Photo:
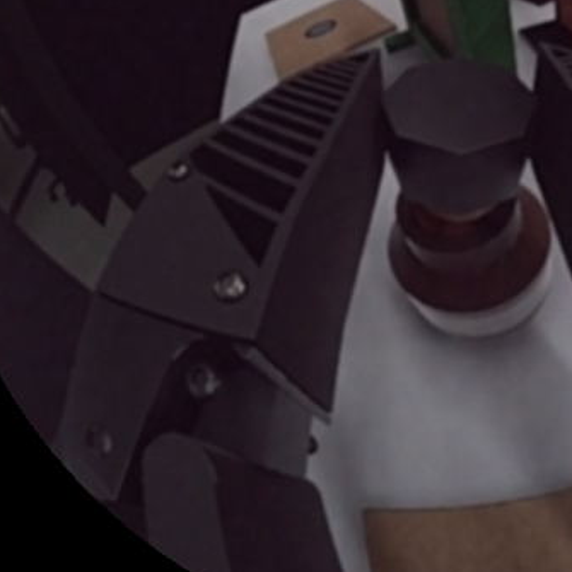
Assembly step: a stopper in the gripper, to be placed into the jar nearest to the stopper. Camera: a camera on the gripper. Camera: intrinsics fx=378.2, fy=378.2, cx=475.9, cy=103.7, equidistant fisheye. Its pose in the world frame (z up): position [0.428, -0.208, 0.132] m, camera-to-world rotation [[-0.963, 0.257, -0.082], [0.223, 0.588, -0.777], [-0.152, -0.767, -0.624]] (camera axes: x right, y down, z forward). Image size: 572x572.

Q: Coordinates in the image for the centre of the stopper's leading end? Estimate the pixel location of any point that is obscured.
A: (458, 190)
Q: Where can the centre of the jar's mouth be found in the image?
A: (454, 198)
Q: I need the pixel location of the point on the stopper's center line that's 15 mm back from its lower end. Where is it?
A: (458, 147)
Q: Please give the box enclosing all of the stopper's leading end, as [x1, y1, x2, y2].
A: [418, 162, 498, 223]
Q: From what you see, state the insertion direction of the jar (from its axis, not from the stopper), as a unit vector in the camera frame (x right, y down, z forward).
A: [0.15, 0.77, 0.62]
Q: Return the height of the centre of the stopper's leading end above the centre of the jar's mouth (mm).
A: 7.5
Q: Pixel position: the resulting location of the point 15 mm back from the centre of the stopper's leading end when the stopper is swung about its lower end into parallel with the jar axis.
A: (446, 149)
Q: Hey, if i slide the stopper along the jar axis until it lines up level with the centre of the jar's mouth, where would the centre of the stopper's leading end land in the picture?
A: (464, 207)
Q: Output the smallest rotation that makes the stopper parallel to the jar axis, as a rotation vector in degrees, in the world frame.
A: [0, 11, 0]
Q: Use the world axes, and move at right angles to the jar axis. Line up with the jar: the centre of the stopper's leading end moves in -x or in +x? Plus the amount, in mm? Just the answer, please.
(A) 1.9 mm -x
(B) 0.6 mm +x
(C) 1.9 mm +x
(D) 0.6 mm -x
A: C
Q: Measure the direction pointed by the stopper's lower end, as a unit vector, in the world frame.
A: [0.19, -0.01, -0.98]
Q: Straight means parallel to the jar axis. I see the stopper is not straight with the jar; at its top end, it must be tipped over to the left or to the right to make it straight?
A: It must be tipped to the left.
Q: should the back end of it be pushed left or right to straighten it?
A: left
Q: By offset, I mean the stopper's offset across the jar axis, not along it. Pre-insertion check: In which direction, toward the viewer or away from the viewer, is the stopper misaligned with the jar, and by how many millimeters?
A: Toward the viewer, 4.2 mm
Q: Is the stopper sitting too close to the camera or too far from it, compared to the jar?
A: Too close
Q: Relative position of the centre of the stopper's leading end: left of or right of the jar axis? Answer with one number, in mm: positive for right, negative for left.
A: 1.7
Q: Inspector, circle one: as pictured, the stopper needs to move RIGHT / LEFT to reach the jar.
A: Left
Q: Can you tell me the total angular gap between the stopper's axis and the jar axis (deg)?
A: 11
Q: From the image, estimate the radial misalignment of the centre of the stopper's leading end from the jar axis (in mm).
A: 4.5
